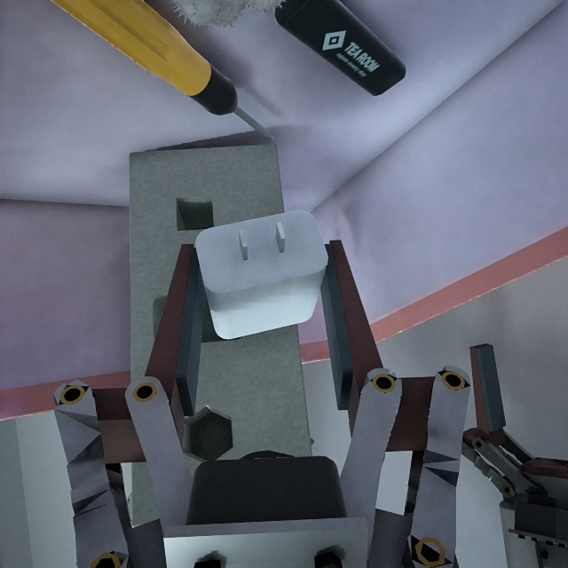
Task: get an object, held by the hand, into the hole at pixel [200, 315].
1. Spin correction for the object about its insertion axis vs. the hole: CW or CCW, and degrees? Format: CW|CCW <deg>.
CW 9
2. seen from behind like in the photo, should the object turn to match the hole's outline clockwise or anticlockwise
clockwise
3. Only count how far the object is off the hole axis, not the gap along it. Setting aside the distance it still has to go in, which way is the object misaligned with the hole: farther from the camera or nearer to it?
Nearer
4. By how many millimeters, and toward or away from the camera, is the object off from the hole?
6.1 mm toward the camera.
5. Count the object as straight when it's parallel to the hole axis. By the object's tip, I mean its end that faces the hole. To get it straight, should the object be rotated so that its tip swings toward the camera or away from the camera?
Away from the camera
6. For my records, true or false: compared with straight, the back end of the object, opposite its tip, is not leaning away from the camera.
False
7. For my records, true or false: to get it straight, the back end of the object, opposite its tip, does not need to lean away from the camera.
True
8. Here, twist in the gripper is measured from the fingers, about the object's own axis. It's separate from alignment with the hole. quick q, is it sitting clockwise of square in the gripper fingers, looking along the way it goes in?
no
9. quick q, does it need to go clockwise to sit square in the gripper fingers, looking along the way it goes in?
yes
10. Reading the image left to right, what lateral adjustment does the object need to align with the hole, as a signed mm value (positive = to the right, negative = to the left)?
-27.6 mm
